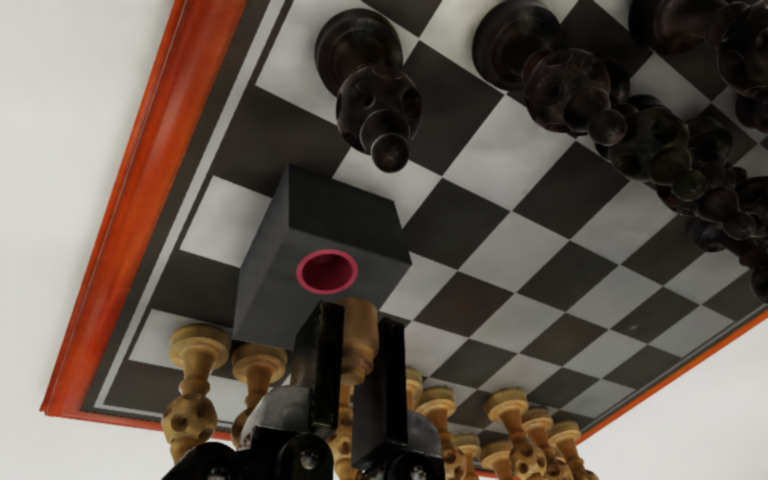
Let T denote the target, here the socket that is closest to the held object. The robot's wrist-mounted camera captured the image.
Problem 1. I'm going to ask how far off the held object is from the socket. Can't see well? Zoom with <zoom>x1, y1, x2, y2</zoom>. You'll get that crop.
<zoom>260, 200, 450, 390</zoom>
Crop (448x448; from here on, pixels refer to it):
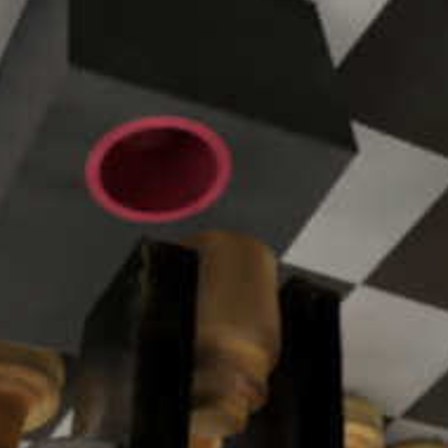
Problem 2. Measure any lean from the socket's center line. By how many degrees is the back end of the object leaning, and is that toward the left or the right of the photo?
8.6°, toward the left.
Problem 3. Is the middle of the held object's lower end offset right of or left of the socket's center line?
right
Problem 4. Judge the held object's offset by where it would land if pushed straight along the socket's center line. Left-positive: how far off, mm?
-7.1 mm
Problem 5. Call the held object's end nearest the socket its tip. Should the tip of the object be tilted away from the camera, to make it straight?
Yes
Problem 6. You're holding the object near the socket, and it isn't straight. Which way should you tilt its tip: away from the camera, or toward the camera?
away
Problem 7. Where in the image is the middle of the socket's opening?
[159, 171]
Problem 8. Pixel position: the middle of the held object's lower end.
[221, 259]
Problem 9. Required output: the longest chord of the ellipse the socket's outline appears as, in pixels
120
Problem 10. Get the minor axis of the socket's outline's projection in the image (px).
86
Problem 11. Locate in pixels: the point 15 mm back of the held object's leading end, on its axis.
[217, 360]
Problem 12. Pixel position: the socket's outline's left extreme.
[98, 178]
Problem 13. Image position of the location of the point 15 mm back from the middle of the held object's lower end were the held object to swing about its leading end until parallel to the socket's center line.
[234, 351]
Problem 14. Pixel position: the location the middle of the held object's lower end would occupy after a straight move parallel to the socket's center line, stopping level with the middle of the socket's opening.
[208, 168]
